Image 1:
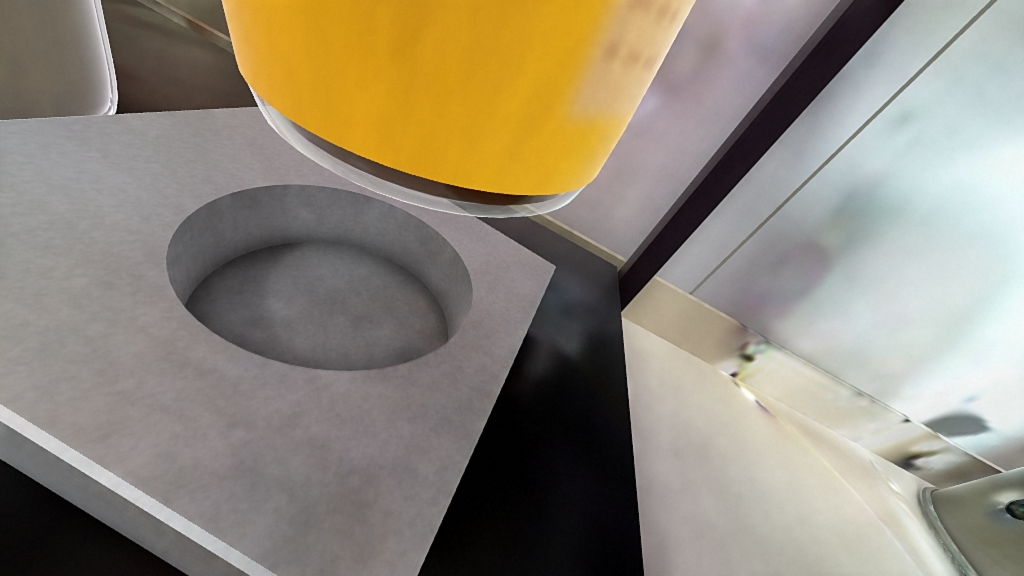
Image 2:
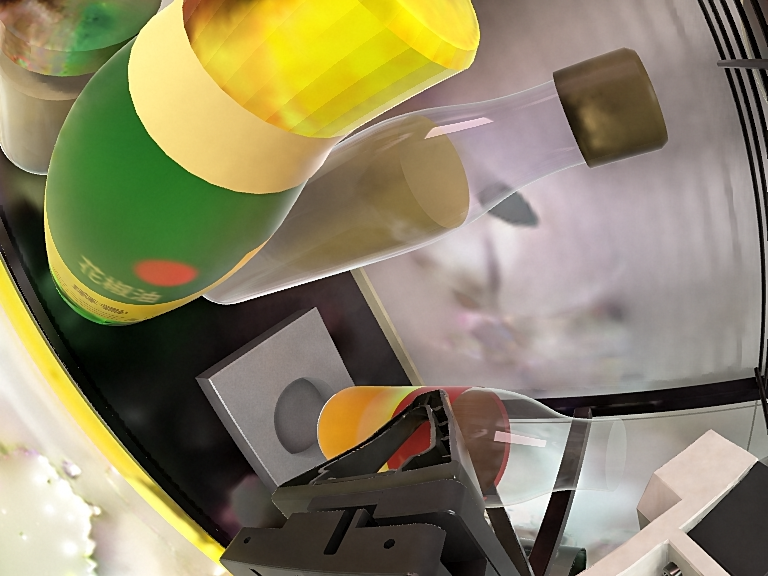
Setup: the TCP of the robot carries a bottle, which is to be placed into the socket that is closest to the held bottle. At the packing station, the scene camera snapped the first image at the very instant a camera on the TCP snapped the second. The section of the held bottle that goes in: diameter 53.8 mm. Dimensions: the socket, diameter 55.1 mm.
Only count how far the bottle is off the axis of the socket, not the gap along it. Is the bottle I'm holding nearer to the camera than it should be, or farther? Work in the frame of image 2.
It's farther than it should be.

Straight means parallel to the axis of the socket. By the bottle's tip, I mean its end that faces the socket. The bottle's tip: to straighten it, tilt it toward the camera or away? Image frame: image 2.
Toward, by 8°.

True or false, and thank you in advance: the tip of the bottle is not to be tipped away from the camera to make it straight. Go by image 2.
True

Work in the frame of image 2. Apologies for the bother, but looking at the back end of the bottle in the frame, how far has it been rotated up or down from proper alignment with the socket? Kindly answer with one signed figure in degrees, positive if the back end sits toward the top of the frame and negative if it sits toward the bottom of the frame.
-2°

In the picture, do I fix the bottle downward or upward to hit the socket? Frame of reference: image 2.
Fix it upward in the picture.
